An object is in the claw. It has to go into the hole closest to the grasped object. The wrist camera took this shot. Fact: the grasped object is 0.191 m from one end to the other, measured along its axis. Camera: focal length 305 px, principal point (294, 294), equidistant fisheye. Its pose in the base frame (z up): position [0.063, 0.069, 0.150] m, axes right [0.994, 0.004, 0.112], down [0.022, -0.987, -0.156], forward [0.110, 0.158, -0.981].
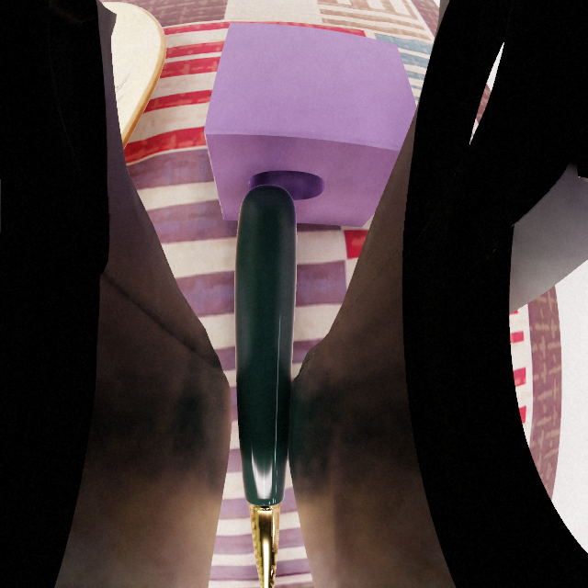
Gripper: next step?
Move the object 4.9 mm right. Then slide it straight in.
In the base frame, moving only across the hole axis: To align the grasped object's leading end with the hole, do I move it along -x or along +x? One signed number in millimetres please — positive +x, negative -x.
+4.8
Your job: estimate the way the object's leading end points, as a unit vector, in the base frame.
[0.01, 1.00, 0.00]
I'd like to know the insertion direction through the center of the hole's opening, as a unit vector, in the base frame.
[0.00, 1.00, 0.00]
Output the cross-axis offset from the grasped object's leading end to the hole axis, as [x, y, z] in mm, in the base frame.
[4.8, 0.0, 0.6]
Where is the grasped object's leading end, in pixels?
(268, 187)
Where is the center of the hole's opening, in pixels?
(286, 186)
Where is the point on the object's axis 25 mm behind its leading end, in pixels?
(265, 275)
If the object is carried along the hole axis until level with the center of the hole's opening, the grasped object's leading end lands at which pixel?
(268, 186)
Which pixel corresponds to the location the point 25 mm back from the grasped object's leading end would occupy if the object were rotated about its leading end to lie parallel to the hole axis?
(266, 275)
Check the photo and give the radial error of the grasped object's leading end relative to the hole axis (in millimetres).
4.9
